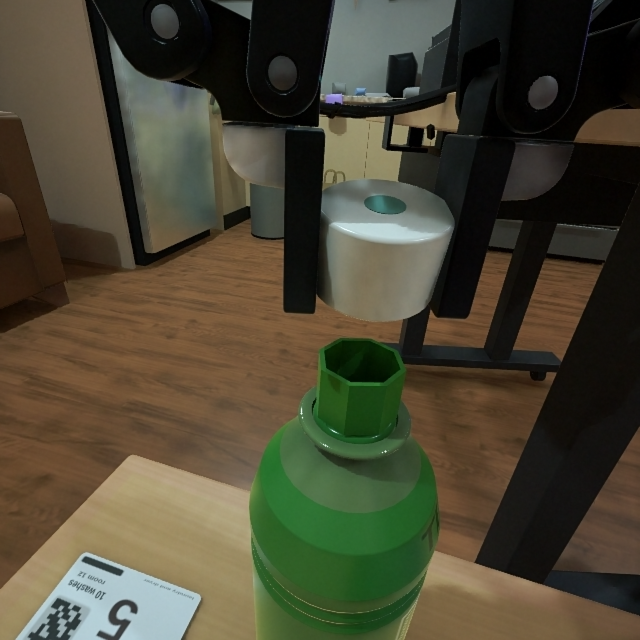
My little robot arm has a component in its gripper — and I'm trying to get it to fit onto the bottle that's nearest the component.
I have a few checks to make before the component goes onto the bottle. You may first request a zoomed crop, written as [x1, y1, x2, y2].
[240, 180, 500, 440]
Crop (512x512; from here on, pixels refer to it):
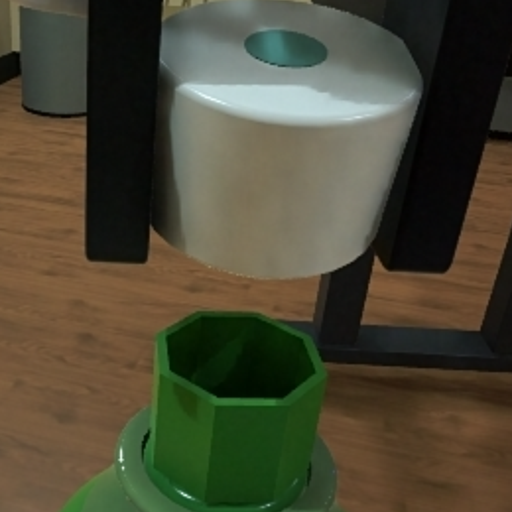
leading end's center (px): (257, 203)
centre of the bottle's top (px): (238, 353)
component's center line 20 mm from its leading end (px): (284, 53)
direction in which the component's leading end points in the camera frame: [-0.06, 0.75, 0.66]
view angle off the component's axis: 55 degrees
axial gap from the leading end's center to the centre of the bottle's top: 22.7 mm
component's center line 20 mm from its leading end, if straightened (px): (278, 40)
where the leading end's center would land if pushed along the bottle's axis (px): (238, 352)
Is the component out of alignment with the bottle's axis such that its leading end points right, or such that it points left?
left
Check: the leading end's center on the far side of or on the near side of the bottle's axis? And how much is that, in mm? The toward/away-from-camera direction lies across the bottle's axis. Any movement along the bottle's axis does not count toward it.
far side, 0.3 mm
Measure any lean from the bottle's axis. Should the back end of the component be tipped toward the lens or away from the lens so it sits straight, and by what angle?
Away from the lens, 13°
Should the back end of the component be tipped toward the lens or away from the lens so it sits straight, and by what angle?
Away from the lens, 13°
